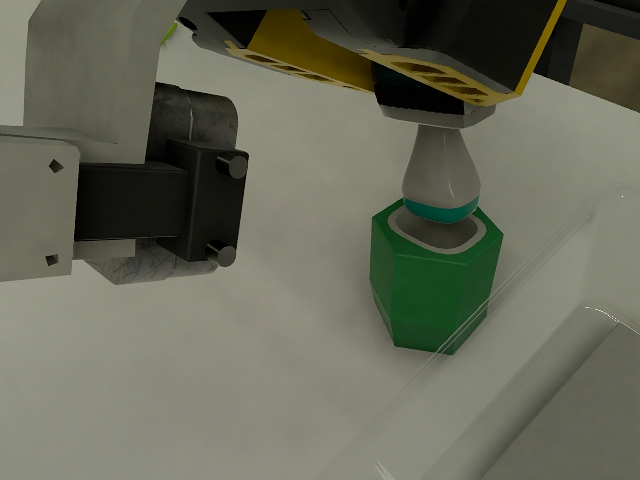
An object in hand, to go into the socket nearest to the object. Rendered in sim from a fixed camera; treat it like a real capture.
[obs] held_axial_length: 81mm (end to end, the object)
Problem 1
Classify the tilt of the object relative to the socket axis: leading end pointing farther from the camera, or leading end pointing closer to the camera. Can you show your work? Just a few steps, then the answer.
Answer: If it were straight, the object would be seen about 57° from end-on
It's seen about 62° from end-on
Its back end leans 62 - 57 = 5° farther from the camera, so its leading end points closer to the camera
Final answer: closer
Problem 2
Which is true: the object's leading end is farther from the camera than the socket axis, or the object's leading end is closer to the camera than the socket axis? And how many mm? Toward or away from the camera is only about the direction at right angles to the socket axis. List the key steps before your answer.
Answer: Leading end at x=441, y=212, socket at x=436, y=224
Gap along the axis ≈ 2.2 mm
Pushed straight in, it lands at x=440, y=217
Its miss has a component of 7.7 px farther from the camera
Scale that way ≈ 1.48 px/mm
Offset = 7.7 / 1.48 = 5.2 mm
Final answer: 5.2 mm farther
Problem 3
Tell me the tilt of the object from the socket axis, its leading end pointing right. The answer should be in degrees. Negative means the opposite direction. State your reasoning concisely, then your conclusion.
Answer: Leading end at x=441, y=212
30 mm back along its center line: x=438, y=137
If it were straight, that would be at x=451, y=140
The difference has a component of 13.4 px left
At about 2.92 px/mm, that's 13.4 / 2.92 = 4.6 mm
Its back end leans asin(4.6 / 30) = 9° that way, so its leading end points right
Final answer: 9
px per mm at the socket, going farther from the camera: 1.5
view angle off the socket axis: 55°
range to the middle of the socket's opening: 20.3 cm
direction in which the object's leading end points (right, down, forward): [0.15, 0.85, 0.50]
